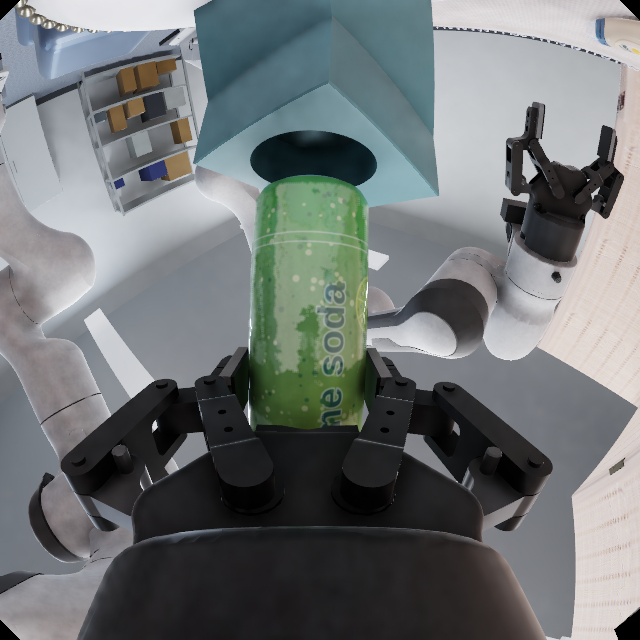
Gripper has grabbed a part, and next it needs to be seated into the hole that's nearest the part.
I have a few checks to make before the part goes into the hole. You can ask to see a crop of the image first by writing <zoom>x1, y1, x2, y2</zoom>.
<zoom>90, 90, 480, 480</zoom>
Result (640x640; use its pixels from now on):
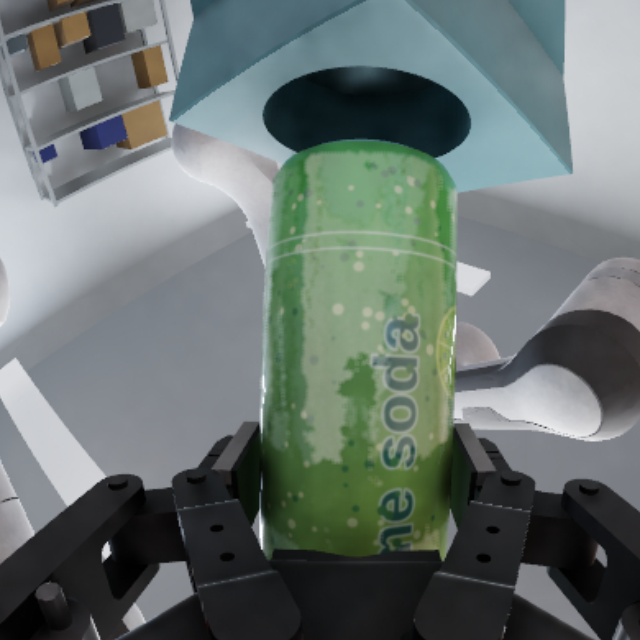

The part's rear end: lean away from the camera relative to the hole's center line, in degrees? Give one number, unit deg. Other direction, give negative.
0

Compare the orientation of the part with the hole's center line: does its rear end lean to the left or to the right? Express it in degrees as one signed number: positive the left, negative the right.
-1

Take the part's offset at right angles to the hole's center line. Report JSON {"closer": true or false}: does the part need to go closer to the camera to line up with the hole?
{"closer": true}

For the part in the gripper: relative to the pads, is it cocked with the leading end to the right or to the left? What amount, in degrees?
right, 1°

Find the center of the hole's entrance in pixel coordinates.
[366, 125]

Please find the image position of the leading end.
[364, 171]

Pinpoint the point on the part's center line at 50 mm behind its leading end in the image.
[359, 331]

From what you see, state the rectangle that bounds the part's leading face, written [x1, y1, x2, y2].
[284, 135, 445, 199]

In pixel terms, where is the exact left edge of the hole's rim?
[264, 123]

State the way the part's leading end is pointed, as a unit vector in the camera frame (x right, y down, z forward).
[0.03, -1.00, 0.00]

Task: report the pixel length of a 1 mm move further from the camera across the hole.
1.6

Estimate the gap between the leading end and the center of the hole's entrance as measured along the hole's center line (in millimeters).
10.5 mm

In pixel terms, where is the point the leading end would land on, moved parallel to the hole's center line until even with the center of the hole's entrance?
[366, 142]

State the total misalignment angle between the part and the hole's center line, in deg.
1°
